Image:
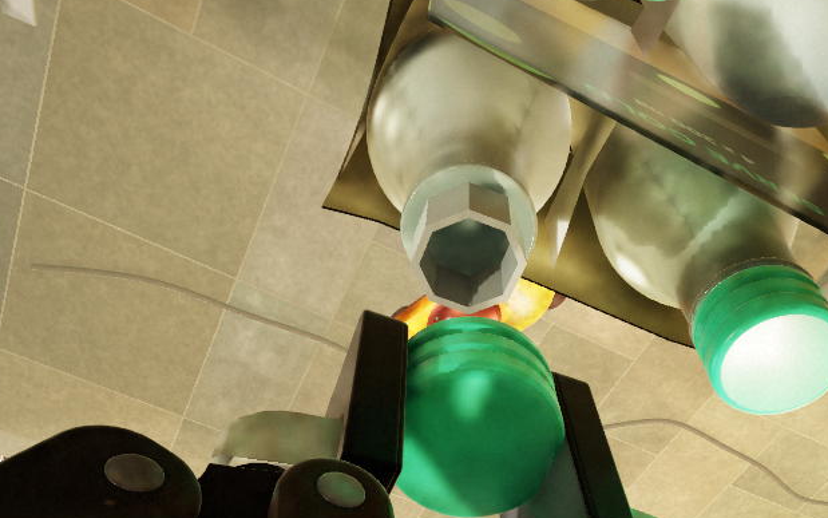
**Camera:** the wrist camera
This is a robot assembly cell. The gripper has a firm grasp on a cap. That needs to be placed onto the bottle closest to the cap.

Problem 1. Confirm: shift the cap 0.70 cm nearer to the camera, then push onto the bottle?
Not yet. Tilt the cap's rear end 2 degrees to the left and 7 degrees further from the camera, pivoting on its leading end. Then make that move, and slide it straight on.
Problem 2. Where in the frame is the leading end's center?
[468, 391]
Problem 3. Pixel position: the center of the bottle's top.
[468, 263]
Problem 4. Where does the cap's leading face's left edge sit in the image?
[384, 393]
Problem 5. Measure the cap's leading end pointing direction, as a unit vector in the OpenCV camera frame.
[-0.02, -0.51, 0.86]
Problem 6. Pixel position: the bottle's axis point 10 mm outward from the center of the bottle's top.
[468, 292]
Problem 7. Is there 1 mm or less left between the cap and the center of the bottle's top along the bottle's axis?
no
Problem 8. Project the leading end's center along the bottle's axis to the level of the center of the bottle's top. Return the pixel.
[468, 298]
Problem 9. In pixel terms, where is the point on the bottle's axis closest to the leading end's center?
[468, 353]
